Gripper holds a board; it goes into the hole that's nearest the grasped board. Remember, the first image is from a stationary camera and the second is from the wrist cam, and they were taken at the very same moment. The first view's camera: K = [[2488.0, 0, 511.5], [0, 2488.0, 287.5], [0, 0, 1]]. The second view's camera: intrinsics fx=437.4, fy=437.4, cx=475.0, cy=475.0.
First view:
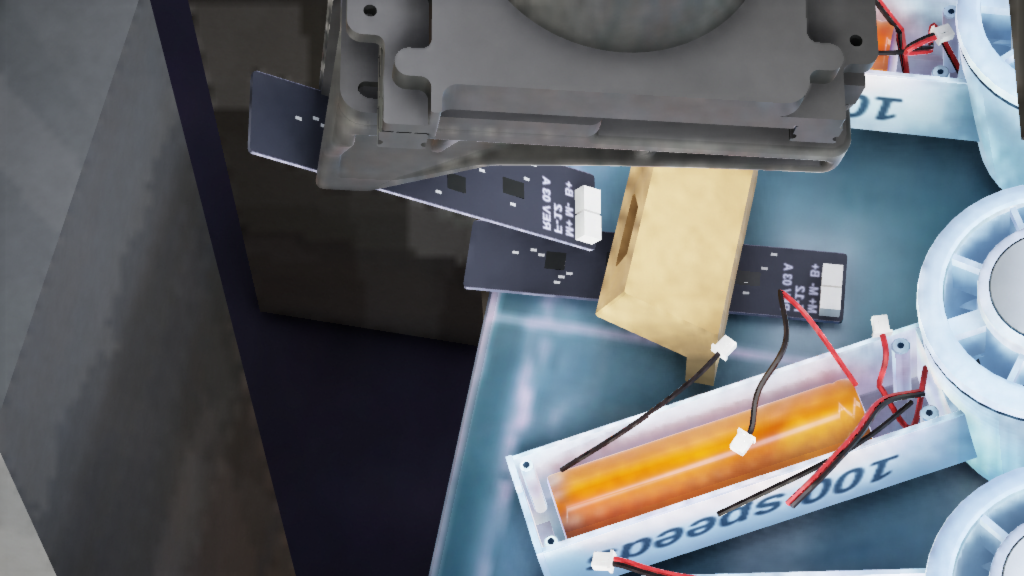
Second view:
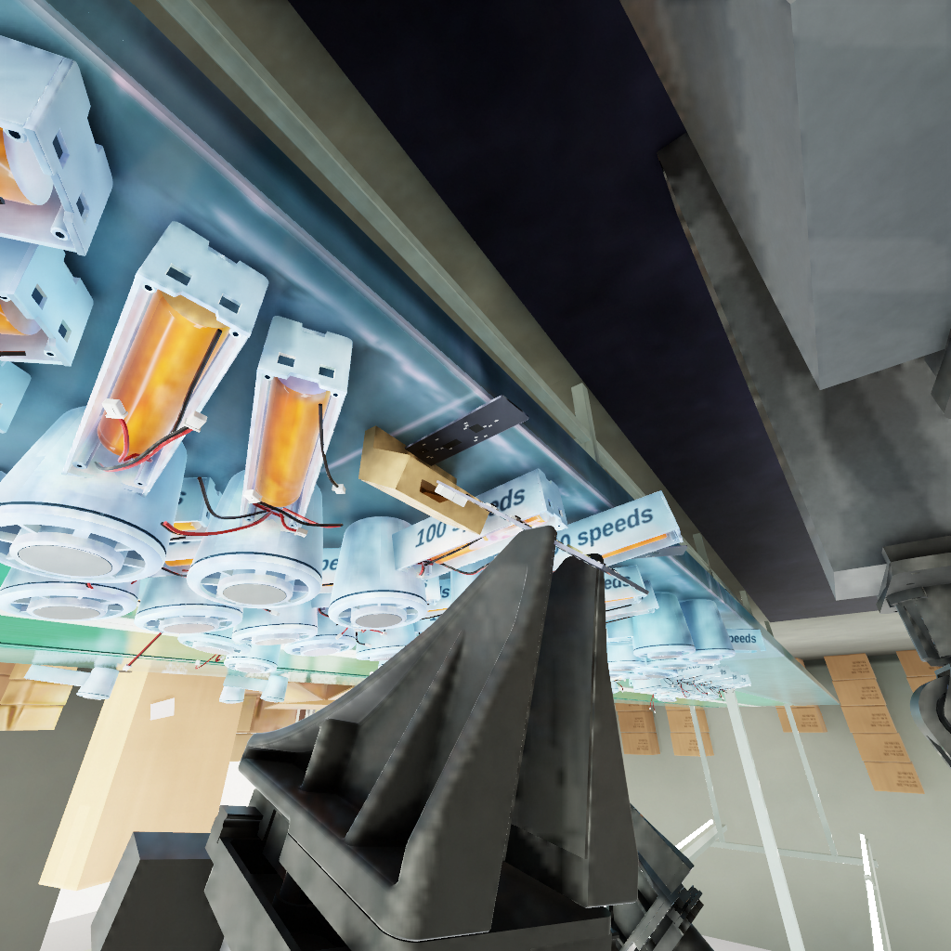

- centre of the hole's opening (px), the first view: (629, 226)
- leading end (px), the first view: (598, 210)
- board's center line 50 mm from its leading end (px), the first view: (423, 157)
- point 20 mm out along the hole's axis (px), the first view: (555, 192)
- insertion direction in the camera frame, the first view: [0.87, 0.39, 0.28]
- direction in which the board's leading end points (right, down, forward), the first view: [0.81, 0.22, 0.54]
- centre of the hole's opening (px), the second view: (435, 493)
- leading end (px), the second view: (452, 494)
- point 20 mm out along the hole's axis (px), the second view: (469, 502)
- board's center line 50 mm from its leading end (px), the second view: (519, 531)
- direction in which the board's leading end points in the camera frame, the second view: [-0.49, -0.20, 0.85]
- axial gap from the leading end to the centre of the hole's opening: 8 mm
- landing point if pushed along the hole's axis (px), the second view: (439, 491)
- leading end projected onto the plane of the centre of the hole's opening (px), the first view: (627, 224)
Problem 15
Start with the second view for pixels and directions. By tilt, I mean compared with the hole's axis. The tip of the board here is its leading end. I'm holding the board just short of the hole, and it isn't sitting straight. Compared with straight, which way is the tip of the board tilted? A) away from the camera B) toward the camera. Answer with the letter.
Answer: A
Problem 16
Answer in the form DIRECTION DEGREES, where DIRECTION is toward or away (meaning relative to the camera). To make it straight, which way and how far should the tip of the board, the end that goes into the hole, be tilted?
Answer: toward 17
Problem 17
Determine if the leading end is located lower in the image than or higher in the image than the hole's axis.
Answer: higher
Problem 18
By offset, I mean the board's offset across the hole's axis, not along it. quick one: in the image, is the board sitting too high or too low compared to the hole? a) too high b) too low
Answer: a
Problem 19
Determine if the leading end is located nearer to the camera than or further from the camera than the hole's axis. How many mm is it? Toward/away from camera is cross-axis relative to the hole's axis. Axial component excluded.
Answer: further, 2 mm
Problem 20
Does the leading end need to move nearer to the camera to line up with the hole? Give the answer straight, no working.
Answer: yes
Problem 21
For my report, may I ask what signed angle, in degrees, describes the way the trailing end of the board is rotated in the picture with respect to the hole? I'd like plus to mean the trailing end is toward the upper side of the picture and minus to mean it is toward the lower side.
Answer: -7°
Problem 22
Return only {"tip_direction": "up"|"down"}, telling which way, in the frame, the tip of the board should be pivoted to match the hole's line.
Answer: {"tip_direction": "down"}
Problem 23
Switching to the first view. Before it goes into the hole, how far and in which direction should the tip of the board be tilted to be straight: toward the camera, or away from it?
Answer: 17° toward the camera
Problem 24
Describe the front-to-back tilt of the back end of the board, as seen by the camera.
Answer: Leaning toward the camera
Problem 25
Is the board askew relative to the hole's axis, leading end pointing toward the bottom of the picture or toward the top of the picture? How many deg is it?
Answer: up, 7°
